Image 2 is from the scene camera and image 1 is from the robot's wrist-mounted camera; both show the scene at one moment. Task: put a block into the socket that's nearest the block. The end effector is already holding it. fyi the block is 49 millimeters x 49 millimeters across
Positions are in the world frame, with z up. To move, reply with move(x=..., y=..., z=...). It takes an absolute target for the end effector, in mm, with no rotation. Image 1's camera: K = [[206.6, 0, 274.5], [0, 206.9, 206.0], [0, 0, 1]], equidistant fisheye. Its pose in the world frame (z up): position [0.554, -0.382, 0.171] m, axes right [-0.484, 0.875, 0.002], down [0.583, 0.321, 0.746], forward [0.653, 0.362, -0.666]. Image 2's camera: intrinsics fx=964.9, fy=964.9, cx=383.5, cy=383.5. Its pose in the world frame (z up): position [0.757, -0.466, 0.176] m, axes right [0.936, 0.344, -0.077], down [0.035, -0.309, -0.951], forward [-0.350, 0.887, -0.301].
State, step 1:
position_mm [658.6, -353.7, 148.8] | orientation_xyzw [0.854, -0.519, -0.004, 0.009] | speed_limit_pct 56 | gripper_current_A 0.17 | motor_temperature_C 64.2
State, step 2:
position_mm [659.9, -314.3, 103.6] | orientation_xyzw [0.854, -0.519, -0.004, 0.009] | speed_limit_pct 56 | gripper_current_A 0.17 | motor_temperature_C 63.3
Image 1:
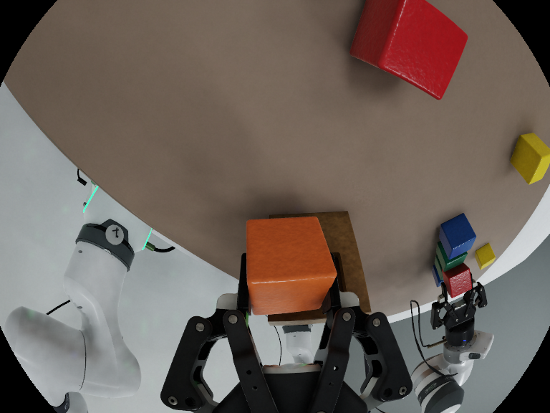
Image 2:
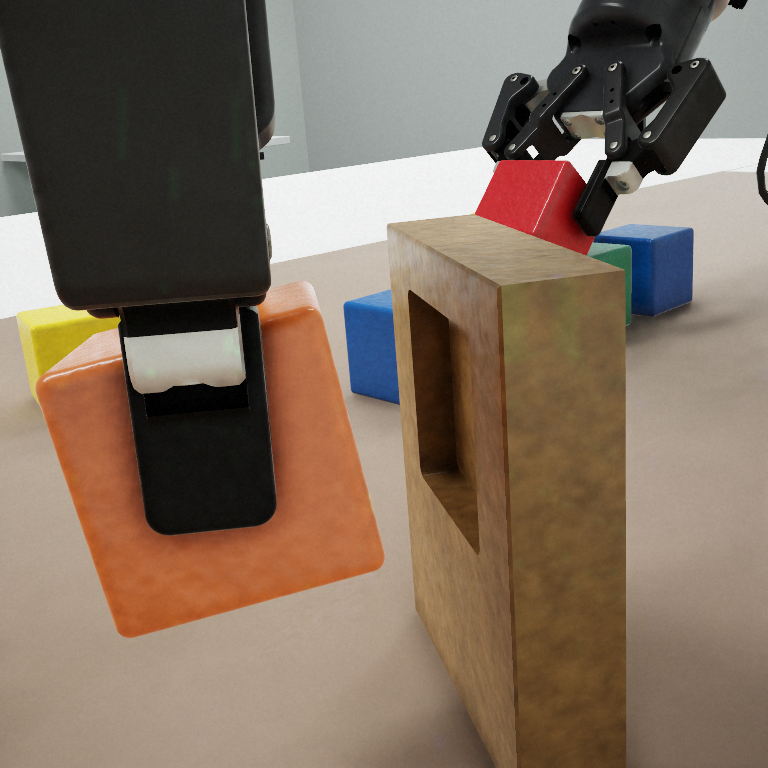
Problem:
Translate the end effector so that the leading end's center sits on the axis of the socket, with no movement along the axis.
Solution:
move(x=643.1, y=-288.4, z=88.6)
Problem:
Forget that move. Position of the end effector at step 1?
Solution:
[658.6, -353.7, 148.8]
